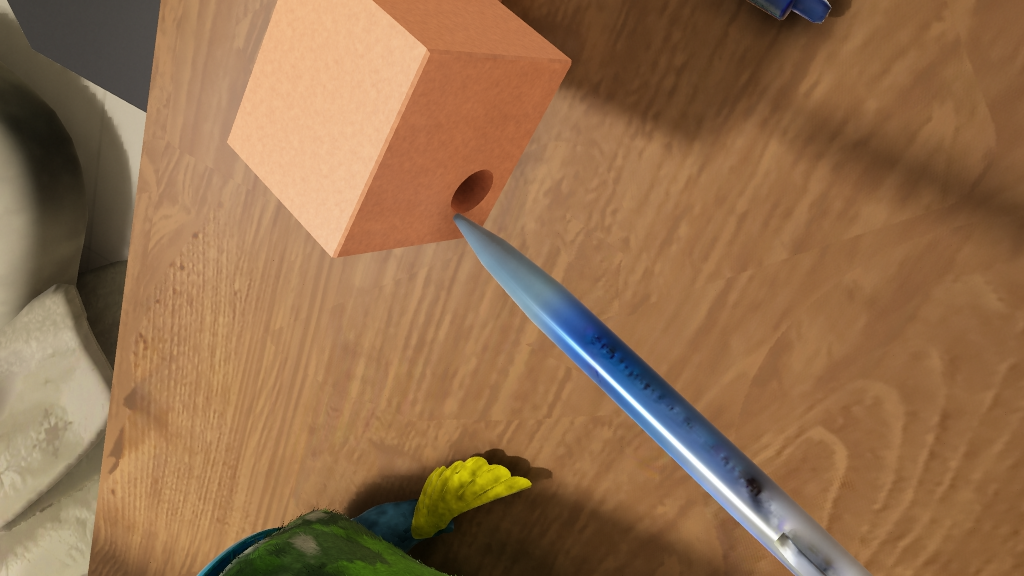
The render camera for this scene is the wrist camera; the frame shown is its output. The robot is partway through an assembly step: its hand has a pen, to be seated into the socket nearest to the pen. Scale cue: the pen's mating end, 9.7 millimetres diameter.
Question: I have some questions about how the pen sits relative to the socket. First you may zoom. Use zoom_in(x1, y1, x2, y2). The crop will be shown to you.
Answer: zoom_in(360, 120, 570, 330)
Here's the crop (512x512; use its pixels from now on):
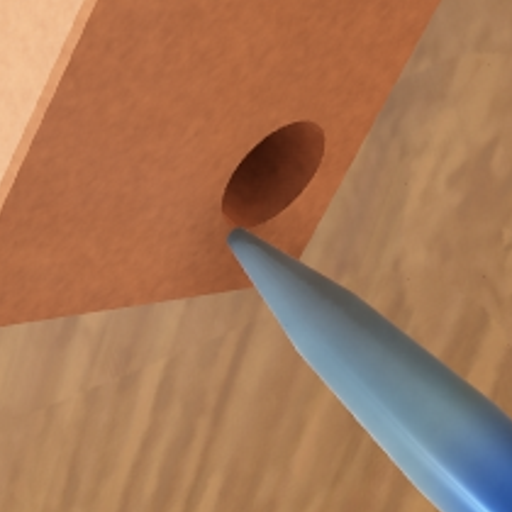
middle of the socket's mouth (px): x=273, y=175
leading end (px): x=235, y=235
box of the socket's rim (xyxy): [221, 120, 325, 228]
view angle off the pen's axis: 60°
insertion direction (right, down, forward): [-0.65, -0.64, 0.40]
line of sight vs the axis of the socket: 61°
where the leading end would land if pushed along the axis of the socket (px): x=218, y=219
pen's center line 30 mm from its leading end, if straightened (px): x=458, y=454

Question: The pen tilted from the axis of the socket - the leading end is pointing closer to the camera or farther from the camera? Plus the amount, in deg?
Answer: farther, 1°

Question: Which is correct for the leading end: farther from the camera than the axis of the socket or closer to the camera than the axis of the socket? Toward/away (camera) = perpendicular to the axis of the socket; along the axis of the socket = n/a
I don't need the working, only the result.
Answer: closer
